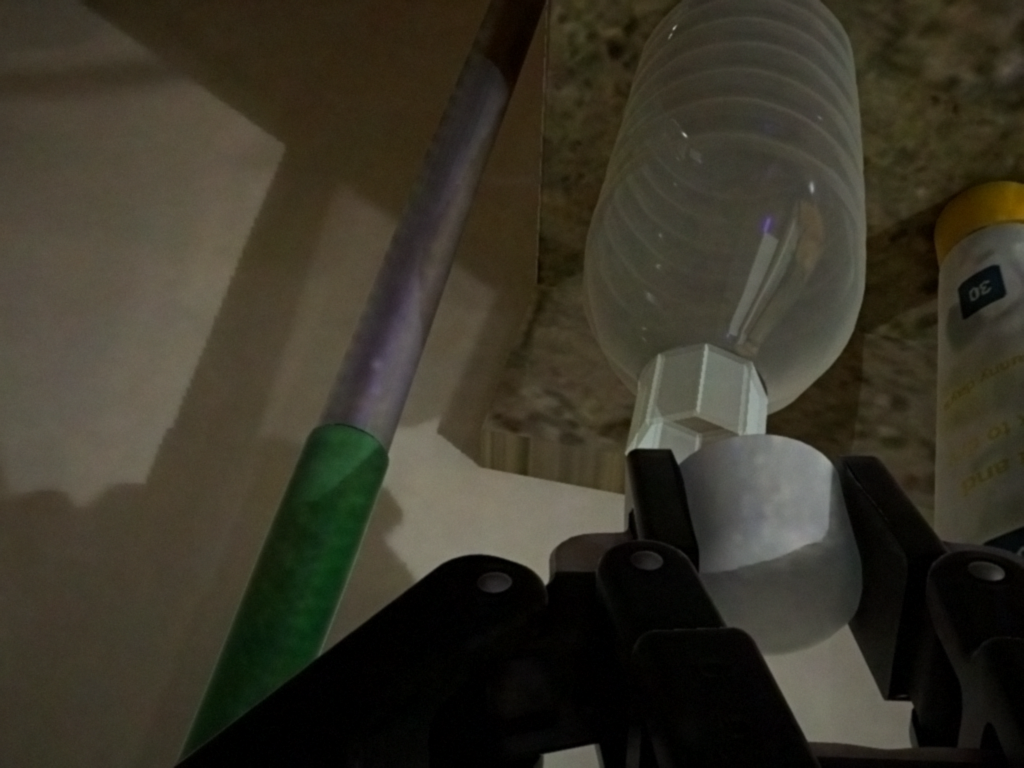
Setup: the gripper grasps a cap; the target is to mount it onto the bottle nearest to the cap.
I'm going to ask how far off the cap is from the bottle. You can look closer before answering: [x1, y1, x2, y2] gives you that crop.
[554, 260, 1024, 730]
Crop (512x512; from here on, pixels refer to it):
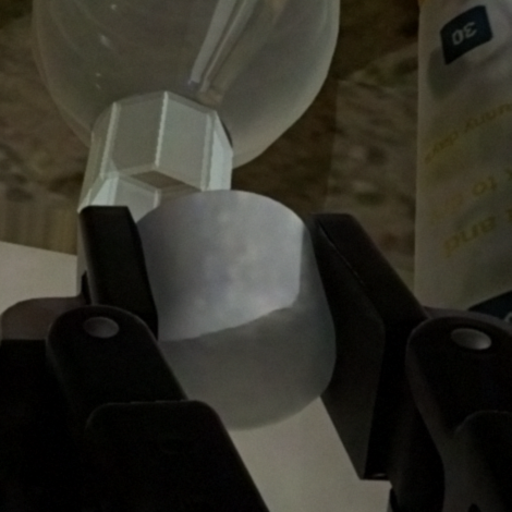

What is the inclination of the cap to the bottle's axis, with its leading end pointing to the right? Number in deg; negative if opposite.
-10.5

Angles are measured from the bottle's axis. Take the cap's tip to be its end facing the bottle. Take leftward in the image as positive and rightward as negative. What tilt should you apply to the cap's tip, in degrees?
-10.5°

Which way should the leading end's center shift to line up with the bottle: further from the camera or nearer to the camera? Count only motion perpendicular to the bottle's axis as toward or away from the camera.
Further

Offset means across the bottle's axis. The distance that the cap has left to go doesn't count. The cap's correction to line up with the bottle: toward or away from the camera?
Away

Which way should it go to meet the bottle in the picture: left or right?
Left

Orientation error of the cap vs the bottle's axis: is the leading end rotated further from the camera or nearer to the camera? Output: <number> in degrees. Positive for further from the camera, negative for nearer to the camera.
+2.0

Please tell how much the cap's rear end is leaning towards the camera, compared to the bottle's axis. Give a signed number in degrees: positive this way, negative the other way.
+2.0

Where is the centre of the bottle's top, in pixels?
(151, 218)

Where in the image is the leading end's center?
(214, 260)

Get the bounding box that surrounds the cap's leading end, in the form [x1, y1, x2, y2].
[116, 187, 313, 326]

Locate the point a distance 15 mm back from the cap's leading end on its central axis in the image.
(228, 337)

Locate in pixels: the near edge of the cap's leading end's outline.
(223, 187)

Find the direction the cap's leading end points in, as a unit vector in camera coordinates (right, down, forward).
[0.05, -0.62, 0.78]

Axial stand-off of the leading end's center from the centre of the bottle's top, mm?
9 mm

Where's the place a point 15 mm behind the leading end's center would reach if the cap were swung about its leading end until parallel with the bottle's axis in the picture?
(208, 338)

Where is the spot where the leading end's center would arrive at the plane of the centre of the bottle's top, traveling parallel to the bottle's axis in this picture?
(217, 216)

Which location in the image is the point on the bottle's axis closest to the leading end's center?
(144, 262)

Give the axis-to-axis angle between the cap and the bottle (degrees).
10.7
